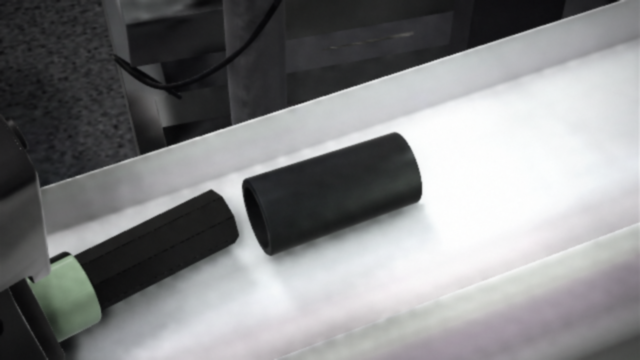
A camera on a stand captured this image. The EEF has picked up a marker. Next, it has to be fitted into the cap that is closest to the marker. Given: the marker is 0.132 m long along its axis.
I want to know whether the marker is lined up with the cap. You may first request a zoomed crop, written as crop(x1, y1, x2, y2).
crop(20, 60, 320, 360)
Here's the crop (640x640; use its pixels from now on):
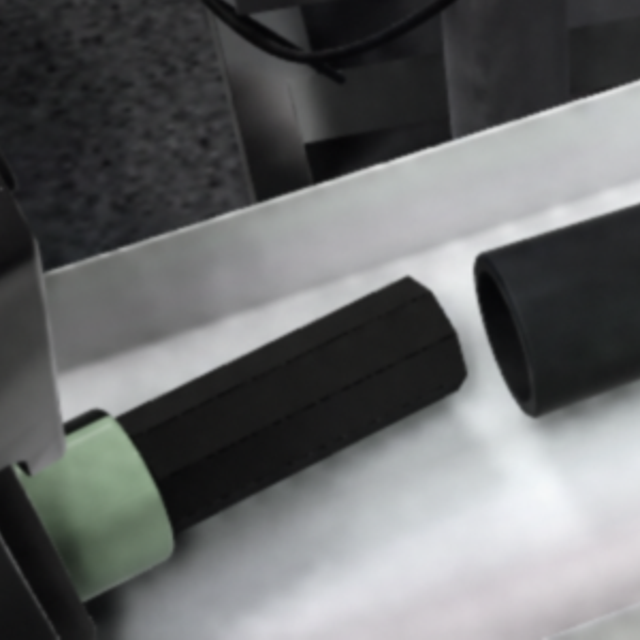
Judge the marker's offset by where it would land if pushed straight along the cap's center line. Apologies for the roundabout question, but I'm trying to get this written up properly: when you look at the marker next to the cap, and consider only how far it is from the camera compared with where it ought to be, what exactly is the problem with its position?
It's too far from the camera
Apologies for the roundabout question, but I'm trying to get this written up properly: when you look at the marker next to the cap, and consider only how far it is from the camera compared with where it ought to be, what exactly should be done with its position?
Move it closer to the camera
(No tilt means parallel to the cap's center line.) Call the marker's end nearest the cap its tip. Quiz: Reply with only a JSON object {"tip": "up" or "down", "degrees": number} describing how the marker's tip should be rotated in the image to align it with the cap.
{"tip": "down", "degrees": 7}
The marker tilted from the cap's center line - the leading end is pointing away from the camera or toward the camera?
Away
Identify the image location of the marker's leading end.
(433, 333)
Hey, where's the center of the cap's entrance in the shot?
(504, 336)
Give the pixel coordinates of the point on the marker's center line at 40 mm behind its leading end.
(105, 496)
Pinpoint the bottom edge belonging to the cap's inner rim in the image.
(526, 403)
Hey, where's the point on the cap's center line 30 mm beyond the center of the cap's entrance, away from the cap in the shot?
(240, 426)
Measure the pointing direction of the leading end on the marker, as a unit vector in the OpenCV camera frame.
[0.82, -0.41, 0.40]
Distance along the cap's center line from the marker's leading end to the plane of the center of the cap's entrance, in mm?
7 mm
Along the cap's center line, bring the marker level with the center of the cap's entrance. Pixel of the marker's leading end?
(489, 314)
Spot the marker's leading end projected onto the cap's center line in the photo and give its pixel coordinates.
(447, 355)
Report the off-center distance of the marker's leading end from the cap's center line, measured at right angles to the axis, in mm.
5 mm
